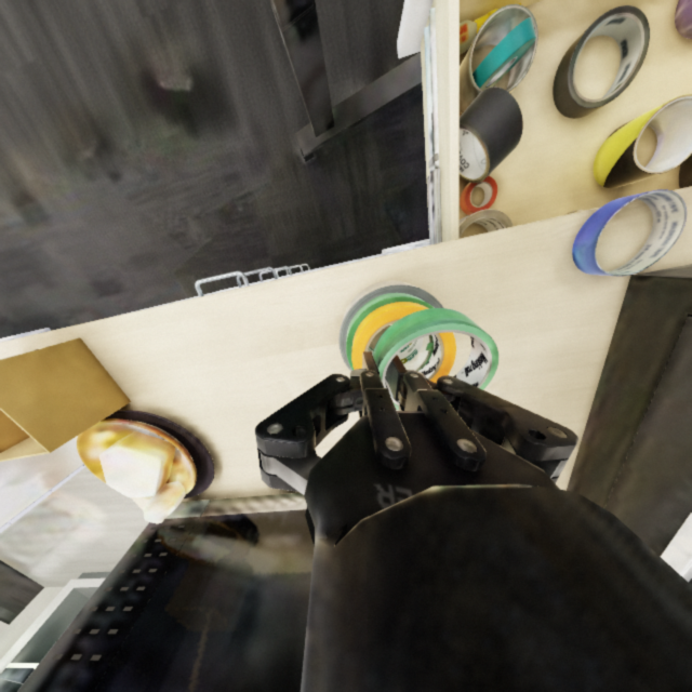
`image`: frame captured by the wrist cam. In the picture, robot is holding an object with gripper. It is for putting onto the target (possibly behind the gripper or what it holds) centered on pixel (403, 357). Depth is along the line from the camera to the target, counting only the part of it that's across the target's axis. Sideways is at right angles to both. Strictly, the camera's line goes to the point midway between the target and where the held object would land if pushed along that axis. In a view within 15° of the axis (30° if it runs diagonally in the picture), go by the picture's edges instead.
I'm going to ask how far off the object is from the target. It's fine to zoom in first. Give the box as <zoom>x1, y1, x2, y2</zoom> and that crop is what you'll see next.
<zoom>320, 240, 540, 460</zoom>
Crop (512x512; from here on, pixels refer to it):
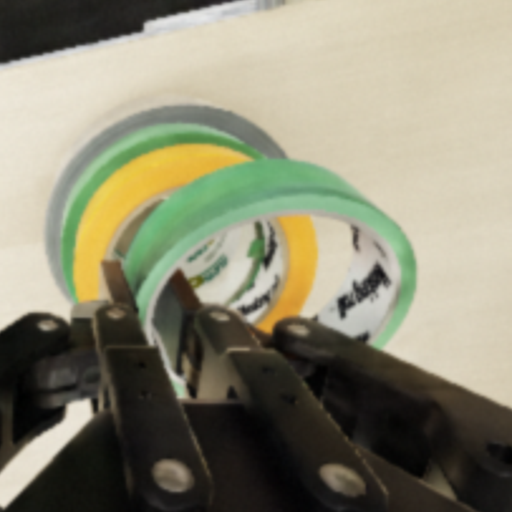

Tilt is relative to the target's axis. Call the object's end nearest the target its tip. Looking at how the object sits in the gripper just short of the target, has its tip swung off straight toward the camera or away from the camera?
Its tip has swung 10° toward the camera.

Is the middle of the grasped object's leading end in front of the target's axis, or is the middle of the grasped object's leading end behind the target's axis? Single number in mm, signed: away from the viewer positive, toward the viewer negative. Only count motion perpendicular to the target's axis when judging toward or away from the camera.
-6.9

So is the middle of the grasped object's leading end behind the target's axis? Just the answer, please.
No
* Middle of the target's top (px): [194, 274]
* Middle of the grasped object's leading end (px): [244, 272]
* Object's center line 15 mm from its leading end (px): [258, 298]
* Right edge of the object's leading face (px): [370, 214]
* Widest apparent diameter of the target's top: 246 px
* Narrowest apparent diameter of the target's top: 214 px
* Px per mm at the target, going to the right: 2.3
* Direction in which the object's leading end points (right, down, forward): [-0.01, -0.55, 0.84]
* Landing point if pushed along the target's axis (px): [223, 243]
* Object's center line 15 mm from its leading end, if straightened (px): [257, 292]
